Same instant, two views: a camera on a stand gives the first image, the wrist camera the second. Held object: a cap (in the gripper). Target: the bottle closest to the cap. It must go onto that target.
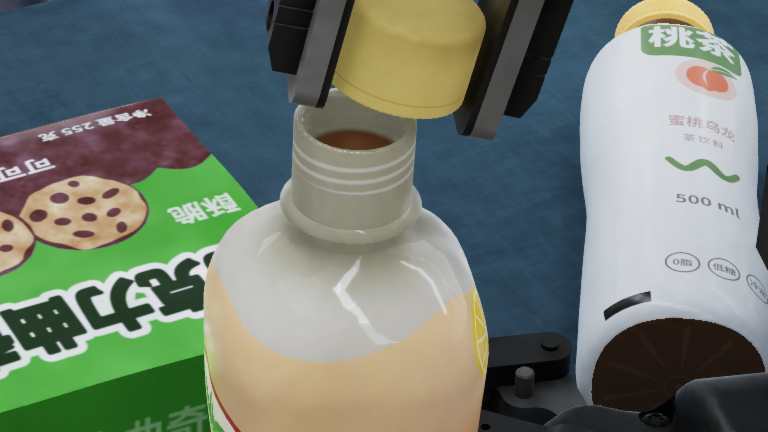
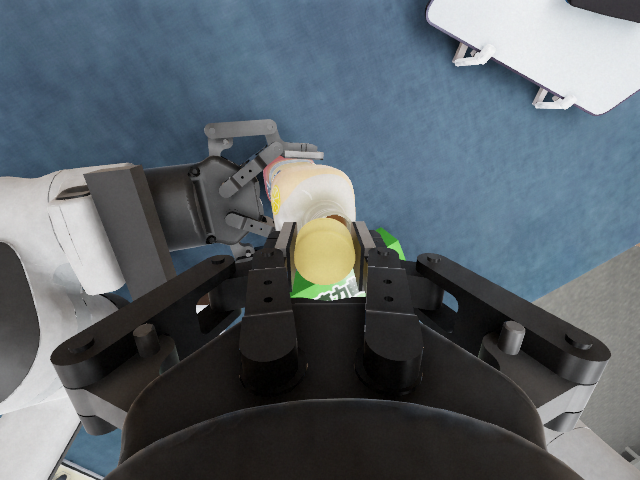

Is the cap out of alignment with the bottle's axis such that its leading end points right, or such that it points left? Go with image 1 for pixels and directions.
left
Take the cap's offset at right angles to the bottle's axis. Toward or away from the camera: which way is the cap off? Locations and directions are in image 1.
Away from the camera
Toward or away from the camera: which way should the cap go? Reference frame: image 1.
Toward the camera
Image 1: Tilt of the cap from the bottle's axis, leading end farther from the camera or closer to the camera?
closer
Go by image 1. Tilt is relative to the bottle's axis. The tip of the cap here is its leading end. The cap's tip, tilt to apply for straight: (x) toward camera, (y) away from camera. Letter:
y
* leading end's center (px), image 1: (392, 79)
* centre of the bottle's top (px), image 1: (355, 119)
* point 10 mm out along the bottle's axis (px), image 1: (357, 78)
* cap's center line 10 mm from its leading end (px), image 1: (405, 38)
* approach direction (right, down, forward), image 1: [-0.05, 0.82, 0.57]
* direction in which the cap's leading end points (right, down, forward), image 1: [-0.26, 0.82, 0.51]
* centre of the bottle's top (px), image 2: (333, 234)
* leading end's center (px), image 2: (324, 244)
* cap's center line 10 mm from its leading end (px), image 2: (324, 252)
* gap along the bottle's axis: 8.5 mm
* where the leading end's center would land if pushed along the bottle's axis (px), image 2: (320, 238)
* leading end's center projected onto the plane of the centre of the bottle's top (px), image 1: (390, 114)
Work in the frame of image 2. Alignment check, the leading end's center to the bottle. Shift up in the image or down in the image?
up
